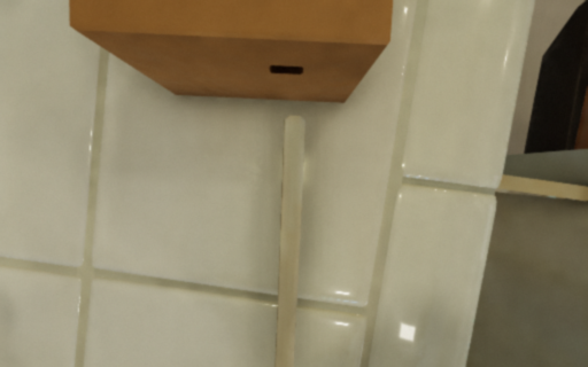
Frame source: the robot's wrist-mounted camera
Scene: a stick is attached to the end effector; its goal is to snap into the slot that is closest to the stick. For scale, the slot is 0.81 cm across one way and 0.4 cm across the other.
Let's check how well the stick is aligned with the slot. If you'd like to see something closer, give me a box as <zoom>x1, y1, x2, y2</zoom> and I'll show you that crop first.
<zoom>180, 0, 440, 260</zoom>
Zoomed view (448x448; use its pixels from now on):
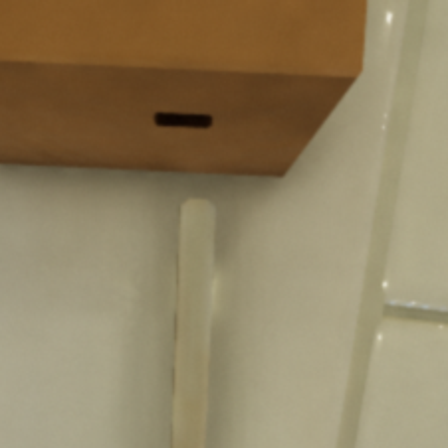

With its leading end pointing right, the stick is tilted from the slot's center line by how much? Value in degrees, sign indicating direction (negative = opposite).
0

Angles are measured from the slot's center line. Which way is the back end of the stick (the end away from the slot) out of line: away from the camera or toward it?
Away from the camera

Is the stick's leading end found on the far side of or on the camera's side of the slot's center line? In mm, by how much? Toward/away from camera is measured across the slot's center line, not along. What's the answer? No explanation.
0 mm

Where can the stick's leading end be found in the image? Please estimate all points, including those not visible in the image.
(198, 199)

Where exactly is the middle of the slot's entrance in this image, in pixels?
(183, 120)

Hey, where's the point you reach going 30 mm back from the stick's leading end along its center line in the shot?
(187, 403)

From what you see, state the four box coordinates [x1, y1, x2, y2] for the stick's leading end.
[179, 197, 217, 201]

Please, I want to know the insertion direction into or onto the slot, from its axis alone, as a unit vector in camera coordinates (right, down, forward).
[0.05, -1.00, -0.06]

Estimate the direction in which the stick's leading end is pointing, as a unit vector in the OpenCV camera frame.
[0.05, -0.99, -0.14]

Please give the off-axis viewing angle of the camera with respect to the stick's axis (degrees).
81 deg

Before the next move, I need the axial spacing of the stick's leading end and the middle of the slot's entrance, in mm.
11 mm

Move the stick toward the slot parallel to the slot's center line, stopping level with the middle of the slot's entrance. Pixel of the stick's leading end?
(201, 122)
